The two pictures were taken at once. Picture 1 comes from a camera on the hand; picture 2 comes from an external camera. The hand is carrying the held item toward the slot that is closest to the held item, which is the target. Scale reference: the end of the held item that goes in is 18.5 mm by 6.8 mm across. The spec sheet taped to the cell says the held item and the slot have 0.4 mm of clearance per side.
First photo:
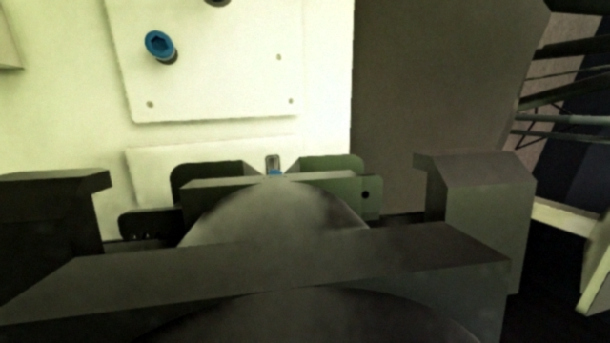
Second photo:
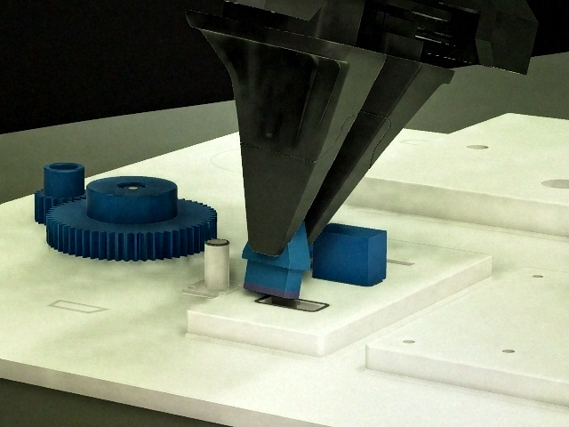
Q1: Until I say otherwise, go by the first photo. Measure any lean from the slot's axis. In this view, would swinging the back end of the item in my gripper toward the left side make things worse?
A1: Yes
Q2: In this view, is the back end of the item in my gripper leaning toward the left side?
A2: Yes
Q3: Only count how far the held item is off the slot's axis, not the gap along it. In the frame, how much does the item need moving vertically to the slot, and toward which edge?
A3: 8.3 mm, toward the top edge
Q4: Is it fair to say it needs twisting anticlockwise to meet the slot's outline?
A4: Yes
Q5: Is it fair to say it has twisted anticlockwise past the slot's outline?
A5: No
